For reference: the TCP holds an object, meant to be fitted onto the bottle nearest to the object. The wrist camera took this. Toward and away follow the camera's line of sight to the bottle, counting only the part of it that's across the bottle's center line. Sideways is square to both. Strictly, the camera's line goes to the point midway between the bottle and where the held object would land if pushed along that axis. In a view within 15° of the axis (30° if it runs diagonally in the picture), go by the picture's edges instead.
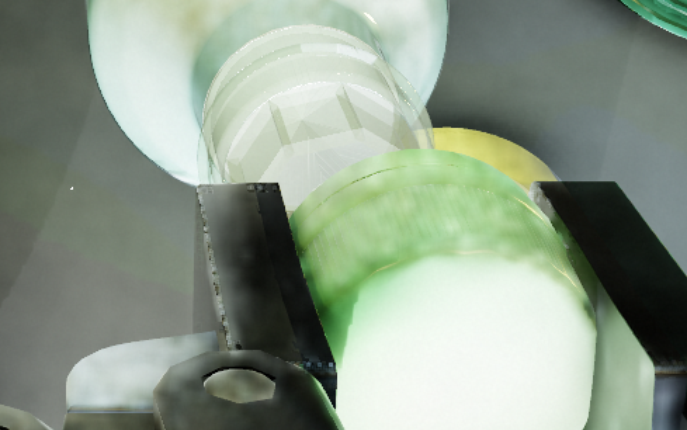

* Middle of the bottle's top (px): [341, 225]
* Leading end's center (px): [409, 276]
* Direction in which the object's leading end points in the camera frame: [-0.04, -0.40, 0.91]
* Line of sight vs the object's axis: 31 degrees
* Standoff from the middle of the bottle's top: 21.9 mm
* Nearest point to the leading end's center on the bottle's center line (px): [377, 320]
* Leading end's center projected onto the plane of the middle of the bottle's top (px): [370, 184]
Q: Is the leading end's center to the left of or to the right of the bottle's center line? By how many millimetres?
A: 4.1 mm right
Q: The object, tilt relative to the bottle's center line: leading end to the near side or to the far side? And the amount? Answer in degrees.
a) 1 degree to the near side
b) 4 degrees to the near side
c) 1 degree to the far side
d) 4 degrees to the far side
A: b
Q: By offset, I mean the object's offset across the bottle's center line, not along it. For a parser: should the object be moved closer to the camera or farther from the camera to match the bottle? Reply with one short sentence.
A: It should be moved farther from the camera.
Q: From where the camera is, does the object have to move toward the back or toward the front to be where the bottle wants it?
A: back
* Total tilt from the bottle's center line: 4 degrees
